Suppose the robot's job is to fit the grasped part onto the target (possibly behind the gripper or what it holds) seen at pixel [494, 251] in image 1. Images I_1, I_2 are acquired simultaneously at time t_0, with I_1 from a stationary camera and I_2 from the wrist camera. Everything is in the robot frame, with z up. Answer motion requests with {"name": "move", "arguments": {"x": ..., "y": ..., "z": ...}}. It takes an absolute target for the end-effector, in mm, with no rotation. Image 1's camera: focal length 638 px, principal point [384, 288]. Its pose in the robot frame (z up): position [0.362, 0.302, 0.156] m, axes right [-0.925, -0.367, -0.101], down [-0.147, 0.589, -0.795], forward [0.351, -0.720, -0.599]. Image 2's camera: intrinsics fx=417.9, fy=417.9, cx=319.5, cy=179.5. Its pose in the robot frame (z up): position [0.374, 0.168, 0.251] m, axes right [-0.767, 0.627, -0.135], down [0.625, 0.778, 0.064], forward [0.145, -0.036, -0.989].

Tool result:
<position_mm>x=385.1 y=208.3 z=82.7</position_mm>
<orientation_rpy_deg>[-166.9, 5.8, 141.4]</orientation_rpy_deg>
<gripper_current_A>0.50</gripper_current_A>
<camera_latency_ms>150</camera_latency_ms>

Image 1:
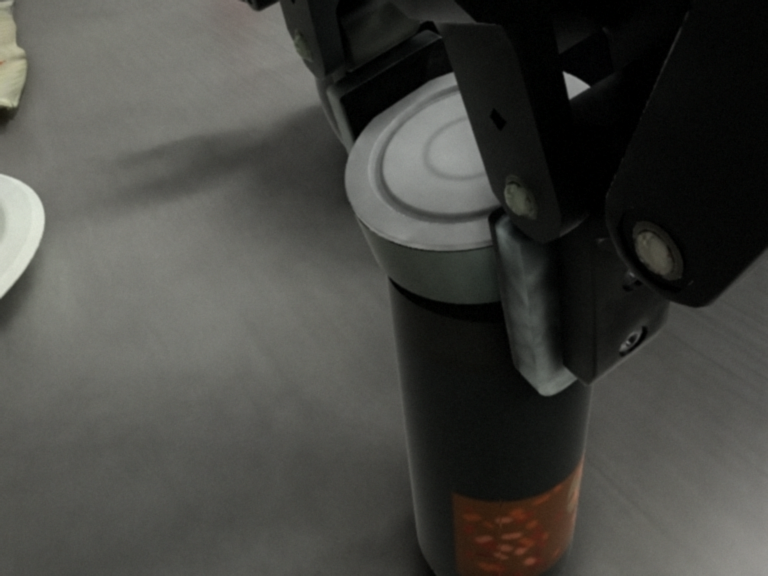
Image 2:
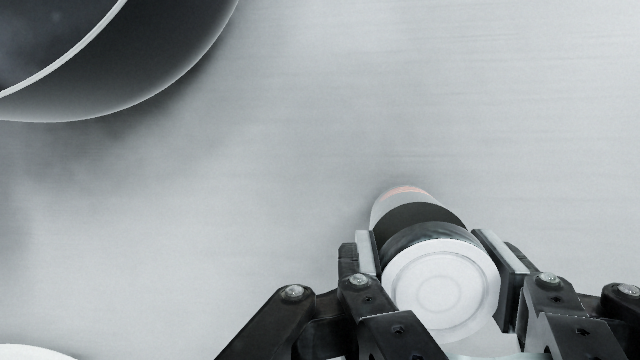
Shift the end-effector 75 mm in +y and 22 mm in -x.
{"name": "move", "arguments": {"x": 363.1, "y": 283.3, "z": 82.7}}
